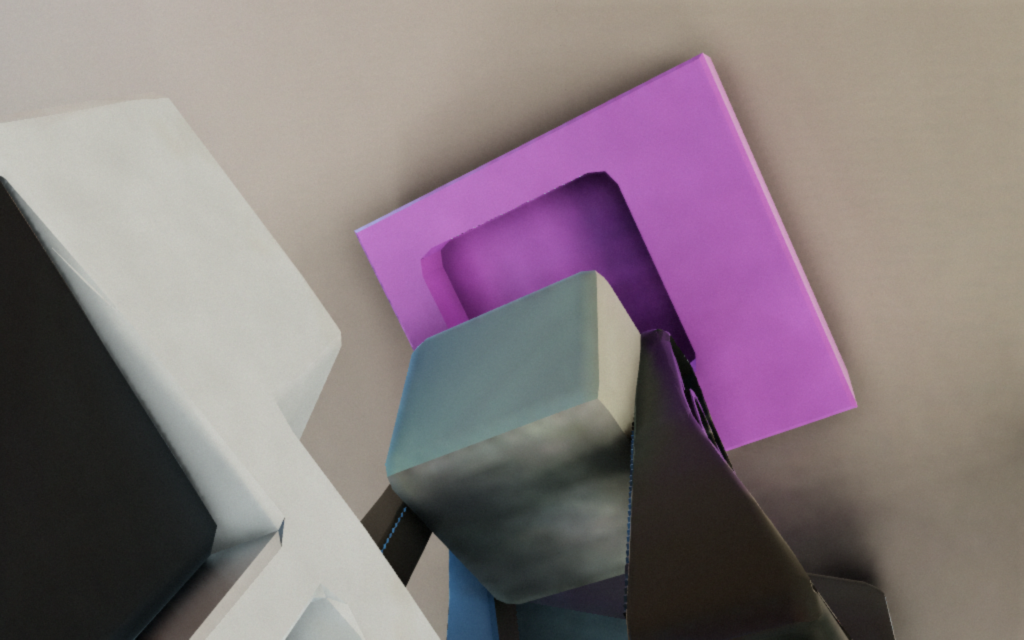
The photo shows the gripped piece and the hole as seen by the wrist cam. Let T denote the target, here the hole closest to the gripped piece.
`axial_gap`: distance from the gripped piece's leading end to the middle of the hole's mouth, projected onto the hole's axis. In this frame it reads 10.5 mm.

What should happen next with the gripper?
Swing the gripped piece's tail end 11 degrees to the left and 23 degrees toward the top of the picture, pivoting on its leading end. Shift the gripped piece 2.2 mm to the left and 9.0 mm toward the top of the picture. Then guide it straight in.
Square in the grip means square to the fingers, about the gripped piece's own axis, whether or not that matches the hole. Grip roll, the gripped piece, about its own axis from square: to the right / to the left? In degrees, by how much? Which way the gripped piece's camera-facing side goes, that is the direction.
Left, 1 degree
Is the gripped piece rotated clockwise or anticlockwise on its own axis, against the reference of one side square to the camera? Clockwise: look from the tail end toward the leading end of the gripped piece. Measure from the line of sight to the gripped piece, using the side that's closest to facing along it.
Anticlockwise
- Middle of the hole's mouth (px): [554, 313]
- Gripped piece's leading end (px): [552, 373]
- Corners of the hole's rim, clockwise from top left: [413, 256], [608, 162], [704, 373], [506, 447]
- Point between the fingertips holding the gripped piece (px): [560, 391]
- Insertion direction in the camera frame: [0.27, -0.24, 0.93]
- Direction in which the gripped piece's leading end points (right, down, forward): [0.06, -0.61, 0.79]
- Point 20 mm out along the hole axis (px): [528, 340]
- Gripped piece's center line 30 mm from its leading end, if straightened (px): [508, 430]
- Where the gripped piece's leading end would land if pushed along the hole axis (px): [564, 357]
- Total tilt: 26 degrees
